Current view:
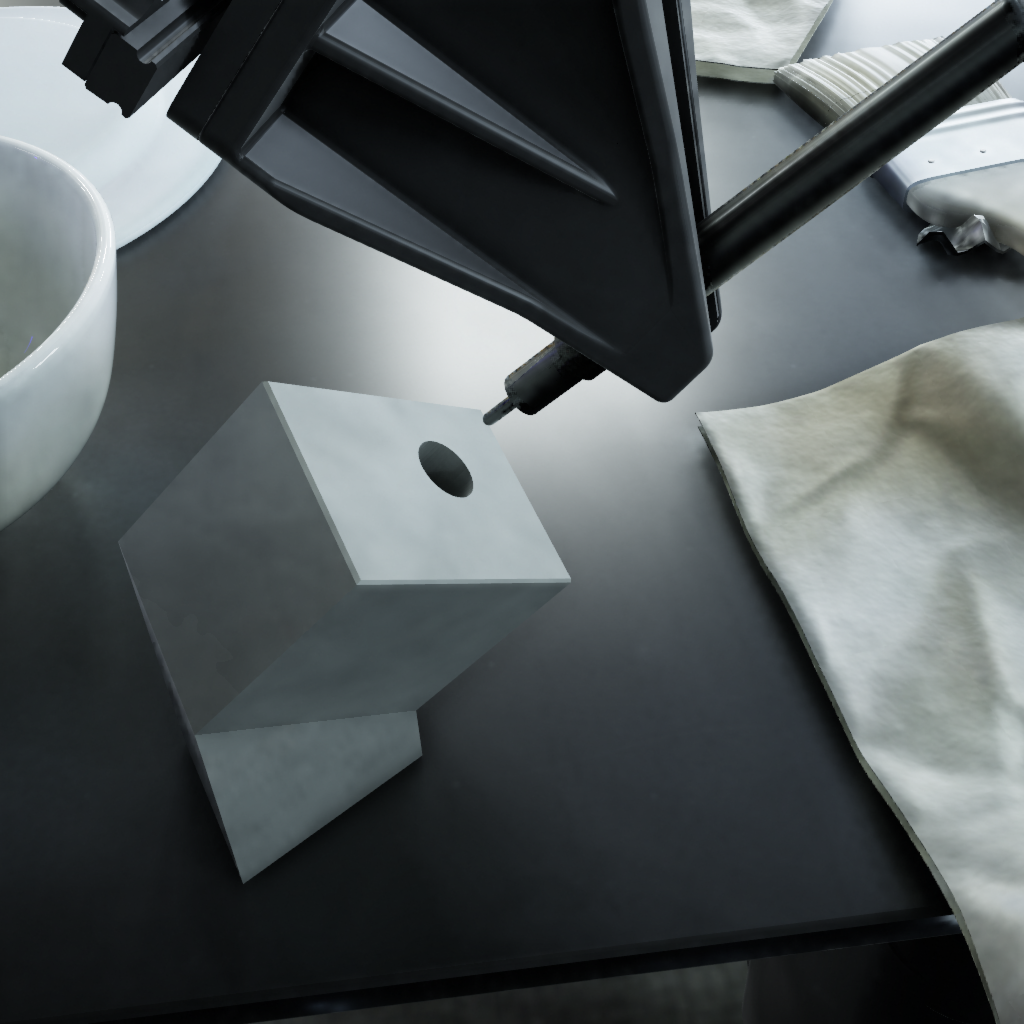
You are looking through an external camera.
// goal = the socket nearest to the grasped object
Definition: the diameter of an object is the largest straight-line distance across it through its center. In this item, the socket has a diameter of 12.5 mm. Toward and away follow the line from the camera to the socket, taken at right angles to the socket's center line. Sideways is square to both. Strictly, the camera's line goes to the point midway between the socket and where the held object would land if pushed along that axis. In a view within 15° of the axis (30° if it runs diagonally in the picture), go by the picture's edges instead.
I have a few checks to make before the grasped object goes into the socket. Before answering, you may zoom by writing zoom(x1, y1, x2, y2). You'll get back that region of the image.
zoom(350, 240, 640, 530)
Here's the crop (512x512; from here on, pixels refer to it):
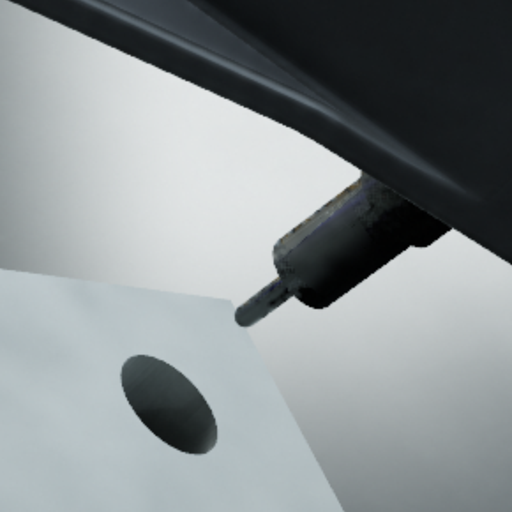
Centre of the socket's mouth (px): (169, 404)
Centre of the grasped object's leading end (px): (237, 321)
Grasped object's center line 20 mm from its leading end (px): (382, 214)
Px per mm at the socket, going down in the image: 10.0
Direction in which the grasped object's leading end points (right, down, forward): [-0.68, 0.47, 0.56]
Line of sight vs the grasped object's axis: 57°
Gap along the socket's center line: 13 mm
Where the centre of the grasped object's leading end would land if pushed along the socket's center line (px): (157, 398)
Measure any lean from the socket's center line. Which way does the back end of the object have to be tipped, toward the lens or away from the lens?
Away from the lens
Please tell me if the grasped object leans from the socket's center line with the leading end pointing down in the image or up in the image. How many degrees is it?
Up, 6°
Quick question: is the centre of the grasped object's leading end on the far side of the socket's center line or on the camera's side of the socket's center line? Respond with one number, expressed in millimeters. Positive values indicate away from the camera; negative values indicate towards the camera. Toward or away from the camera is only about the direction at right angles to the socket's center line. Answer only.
-1
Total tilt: 8°
